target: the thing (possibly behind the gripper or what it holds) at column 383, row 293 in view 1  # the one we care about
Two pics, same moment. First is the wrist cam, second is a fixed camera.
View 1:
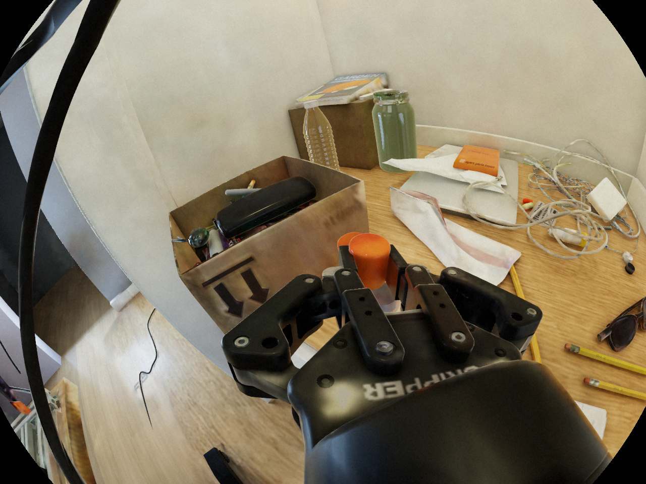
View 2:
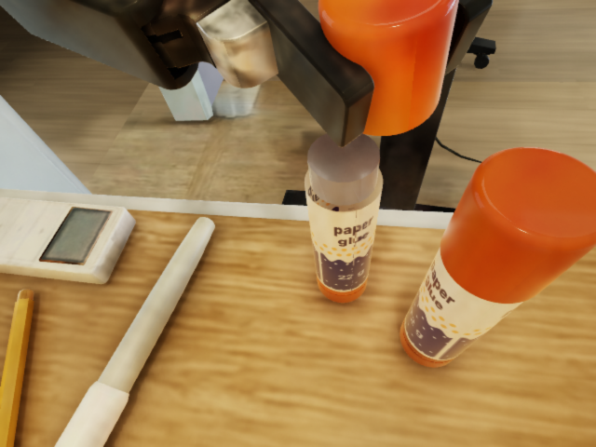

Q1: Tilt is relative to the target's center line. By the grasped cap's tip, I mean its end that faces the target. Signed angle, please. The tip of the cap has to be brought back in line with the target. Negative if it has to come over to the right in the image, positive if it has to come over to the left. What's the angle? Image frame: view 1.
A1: -10°
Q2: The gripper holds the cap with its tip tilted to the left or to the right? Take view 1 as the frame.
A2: The tip is tilted to the left.
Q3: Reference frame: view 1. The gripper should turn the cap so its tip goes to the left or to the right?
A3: So the tip goes to the right.
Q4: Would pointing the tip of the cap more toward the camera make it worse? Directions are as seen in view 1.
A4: Yes
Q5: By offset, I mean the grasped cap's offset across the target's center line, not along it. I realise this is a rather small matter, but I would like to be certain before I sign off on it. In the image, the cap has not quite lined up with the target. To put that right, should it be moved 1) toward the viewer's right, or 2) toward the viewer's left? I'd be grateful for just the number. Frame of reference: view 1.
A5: 1
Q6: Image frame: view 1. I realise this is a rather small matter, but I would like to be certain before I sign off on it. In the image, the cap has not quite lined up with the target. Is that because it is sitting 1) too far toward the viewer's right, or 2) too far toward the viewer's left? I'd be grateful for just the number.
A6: 2
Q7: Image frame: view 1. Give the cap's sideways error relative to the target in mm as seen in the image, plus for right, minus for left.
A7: -10.8 mm
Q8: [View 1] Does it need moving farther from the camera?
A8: No.
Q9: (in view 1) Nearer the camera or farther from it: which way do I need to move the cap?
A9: Nearer the camera.
